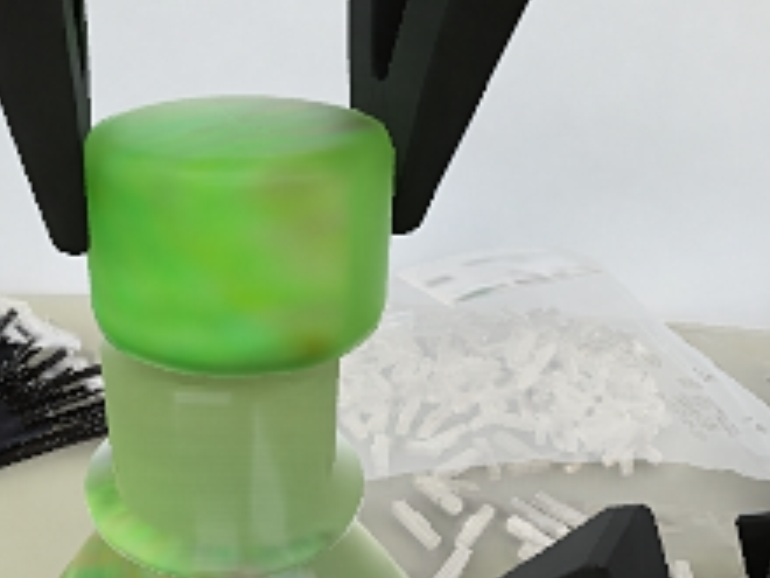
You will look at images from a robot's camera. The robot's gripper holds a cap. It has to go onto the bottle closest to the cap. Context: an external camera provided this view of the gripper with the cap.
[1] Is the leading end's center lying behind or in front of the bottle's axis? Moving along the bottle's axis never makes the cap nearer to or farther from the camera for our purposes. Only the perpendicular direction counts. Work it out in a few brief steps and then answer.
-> Leading end at (239, 303), bottle at (219, 338)
Gap along the axis ≈ 1.9 mm
Pushed straight on, it lands at (238, 319)
Its miss has a component of 18.7 px away from the viewer
Scale that way ≈ 4.6 px/mm
Offset = 18.7 / 4.6 = 4.1 mm
Answer: Behind
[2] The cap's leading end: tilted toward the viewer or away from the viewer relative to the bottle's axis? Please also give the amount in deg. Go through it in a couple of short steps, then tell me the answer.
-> If it were straight, the cap would be seen about 64° from end-on
It's seen about 64° from end-on
Its rear end leans 64 - 64 = 0°
Answer: 0°
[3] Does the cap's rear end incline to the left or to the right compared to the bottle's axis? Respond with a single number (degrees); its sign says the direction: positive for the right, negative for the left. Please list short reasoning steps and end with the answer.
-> Leading end at (239, 303)
10 mm back along its center line: (238, 211)
If it were straight, that would be at (240, 211)
The difference has a component of 1.8 px to the left
At about 10.24 px/mm, that's 1.8 / 10.24 = 0.2 mm
Its rear end leans asin(0.2 / 10) = 1° that way, so its leading end points to the right
Answer: -1
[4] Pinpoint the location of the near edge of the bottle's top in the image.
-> (218, 405)
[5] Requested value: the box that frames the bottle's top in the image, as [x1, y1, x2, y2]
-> [99, 286, 339, 404]
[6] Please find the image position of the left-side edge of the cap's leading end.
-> (94, 307)
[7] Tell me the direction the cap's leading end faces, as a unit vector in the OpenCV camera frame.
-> [-0.05, 0.82, 0.57]
